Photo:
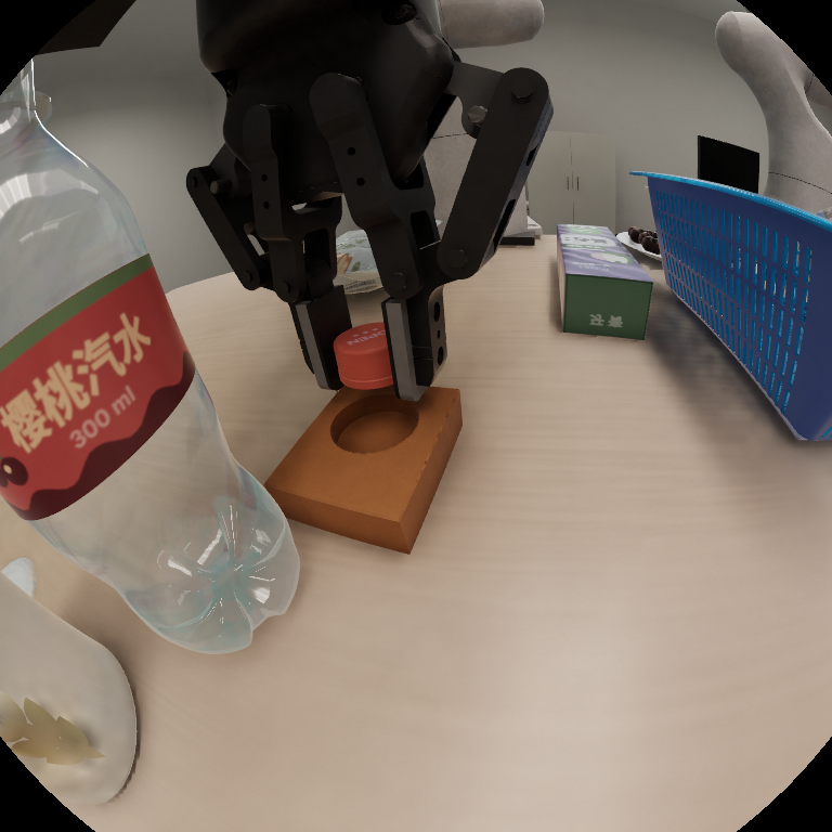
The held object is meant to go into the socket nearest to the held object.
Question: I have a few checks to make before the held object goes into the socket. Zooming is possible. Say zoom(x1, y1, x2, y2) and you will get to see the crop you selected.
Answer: zoom(290, 310, 500, 520)
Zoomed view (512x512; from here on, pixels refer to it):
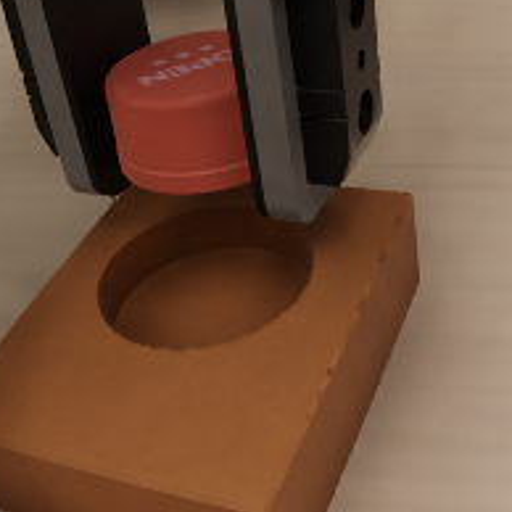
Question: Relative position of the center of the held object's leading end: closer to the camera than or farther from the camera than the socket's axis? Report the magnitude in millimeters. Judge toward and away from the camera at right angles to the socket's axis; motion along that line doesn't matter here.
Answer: farther, 12.1 mm
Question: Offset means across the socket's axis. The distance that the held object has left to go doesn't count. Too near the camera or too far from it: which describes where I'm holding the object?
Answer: Too far from it.
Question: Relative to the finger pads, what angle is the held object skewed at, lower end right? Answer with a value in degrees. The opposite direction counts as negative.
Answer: 0
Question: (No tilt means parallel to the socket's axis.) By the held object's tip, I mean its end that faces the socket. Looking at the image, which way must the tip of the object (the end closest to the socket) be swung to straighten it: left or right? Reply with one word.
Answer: right
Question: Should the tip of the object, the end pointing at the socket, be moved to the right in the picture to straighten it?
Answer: Yes
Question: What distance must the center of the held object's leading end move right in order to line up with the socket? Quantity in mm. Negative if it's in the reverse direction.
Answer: -5.8
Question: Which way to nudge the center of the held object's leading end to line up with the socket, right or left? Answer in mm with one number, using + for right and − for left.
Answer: -5.8
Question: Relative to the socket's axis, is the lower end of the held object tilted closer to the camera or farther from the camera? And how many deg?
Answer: closer, 3°
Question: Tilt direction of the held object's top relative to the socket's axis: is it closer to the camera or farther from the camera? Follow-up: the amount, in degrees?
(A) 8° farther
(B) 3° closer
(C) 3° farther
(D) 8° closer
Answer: C
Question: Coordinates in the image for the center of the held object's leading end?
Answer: (209, 147)
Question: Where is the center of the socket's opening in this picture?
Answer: (203, 271)
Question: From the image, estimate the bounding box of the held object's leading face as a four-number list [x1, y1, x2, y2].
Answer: [120, 106, 300, 194]
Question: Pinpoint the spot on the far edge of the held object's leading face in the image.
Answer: (199, 111)
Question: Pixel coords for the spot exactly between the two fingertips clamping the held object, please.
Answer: (204, 142)
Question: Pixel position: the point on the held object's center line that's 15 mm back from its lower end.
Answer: (193, 60)
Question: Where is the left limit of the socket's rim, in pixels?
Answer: (97, 299)
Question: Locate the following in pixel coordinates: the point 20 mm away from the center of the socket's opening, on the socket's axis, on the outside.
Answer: (174, 164)
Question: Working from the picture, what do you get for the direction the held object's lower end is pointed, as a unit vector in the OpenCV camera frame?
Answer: [0.11, 0.81, 0.57]
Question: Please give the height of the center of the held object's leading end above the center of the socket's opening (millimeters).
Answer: 14.5 mm
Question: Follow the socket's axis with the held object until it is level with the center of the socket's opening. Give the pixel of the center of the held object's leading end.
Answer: (227, 219)
